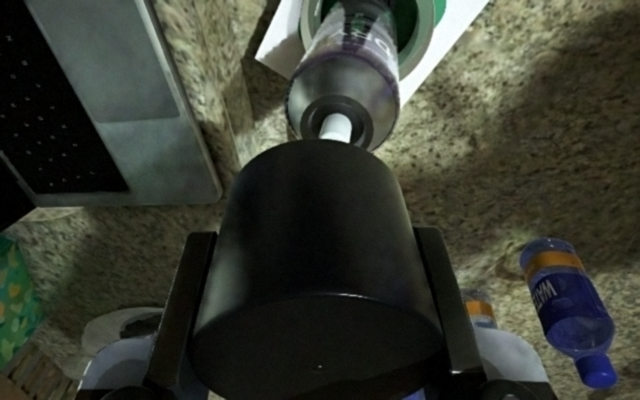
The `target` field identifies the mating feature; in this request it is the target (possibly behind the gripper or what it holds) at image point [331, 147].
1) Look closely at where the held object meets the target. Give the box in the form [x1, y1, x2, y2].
[160, 60, 460, 360]
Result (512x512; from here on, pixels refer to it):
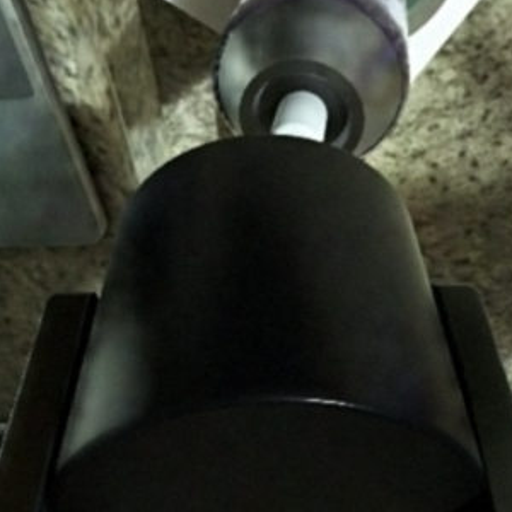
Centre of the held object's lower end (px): (265, 260)
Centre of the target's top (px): (293, 150)
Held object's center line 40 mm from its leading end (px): (268, 474)
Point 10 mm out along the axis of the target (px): (287, 174)
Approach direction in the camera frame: [0.15, -0.62, 0.77]
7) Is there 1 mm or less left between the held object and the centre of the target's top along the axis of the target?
No
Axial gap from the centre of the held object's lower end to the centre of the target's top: 37.8 mm
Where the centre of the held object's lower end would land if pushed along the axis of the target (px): (292, 149)
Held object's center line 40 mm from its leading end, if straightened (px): (215, 465)
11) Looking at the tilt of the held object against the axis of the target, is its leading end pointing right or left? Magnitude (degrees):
Left, 10°
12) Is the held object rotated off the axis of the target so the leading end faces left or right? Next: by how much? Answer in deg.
Left, 10°
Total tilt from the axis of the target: 10°
